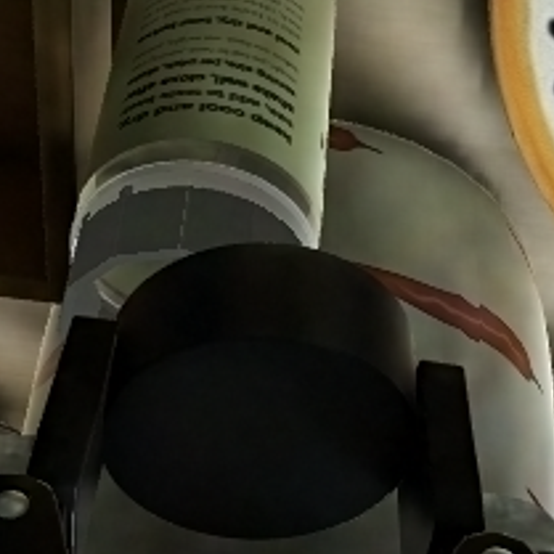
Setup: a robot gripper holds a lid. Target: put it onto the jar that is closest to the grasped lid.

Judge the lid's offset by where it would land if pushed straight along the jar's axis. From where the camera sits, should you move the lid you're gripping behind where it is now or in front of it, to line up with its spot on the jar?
Behind
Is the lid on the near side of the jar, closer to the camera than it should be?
Yes
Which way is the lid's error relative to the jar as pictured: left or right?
Right
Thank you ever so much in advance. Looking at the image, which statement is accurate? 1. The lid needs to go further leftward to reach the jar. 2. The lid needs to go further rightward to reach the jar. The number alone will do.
1
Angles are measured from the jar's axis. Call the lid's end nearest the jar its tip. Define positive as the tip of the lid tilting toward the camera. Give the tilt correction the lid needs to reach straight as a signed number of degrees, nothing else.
3
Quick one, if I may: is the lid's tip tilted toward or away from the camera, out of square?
Away
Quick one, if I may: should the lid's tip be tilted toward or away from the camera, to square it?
Toward
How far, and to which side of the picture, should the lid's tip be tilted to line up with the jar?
3° to the right
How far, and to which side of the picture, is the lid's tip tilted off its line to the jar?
3° to the left
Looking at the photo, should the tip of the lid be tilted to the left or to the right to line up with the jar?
To the right.
